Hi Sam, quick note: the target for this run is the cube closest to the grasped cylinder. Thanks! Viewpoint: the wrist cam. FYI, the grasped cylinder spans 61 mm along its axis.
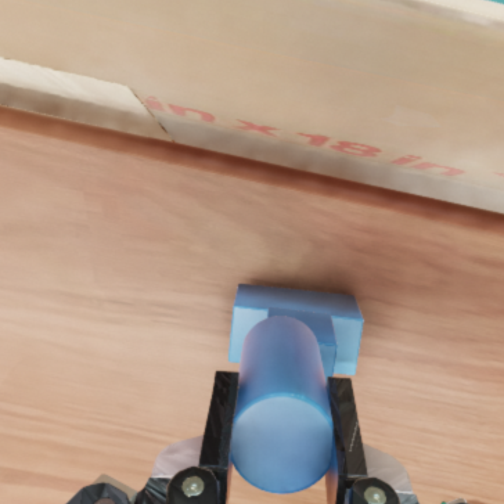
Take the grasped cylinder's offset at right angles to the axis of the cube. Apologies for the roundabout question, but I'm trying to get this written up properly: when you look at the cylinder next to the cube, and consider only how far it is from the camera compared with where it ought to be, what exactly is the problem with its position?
It's too close to the camera
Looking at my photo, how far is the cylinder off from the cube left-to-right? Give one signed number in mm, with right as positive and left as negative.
-6.4 mm
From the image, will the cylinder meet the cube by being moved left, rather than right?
No
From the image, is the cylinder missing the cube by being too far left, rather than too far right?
Yes
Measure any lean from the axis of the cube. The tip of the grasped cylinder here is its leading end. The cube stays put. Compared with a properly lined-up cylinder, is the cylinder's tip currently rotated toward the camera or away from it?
The tip is rotated 5° away from the camera.
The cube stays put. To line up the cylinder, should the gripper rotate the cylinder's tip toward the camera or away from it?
Rotate the tip 5° toward the camera.
